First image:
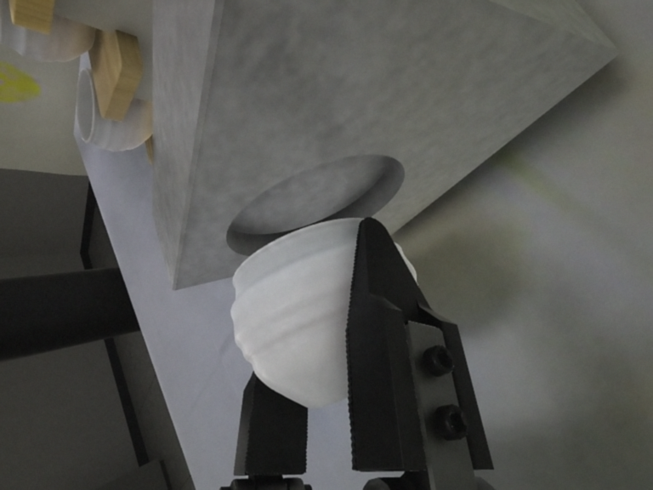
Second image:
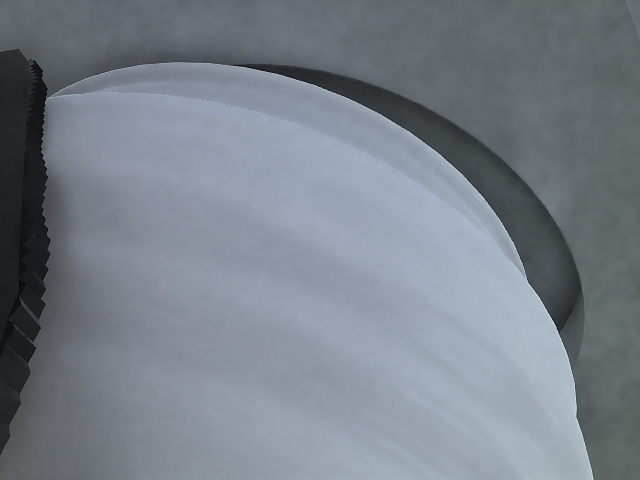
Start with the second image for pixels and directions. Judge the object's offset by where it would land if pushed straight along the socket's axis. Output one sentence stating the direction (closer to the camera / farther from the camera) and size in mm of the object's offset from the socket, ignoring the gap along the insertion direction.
The object is 10 mm closer to the camera.
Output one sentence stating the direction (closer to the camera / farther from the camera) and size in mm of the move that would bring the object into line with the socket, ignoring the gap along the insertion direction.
Move it 10 mm farther from the camera.
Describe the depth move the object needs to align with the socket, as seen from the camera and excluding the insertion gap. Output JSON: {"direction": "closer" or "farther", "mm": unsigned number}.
{"direction": "farther", "mm": 10}
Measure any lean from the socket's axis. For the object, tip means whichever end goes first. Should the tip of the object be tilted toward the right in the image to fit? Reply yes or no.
yes
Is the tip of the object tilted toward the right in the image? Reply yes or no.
no
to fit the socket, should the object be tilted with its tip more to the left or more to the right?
right
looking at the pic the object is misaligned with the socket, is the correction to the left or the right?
to the right
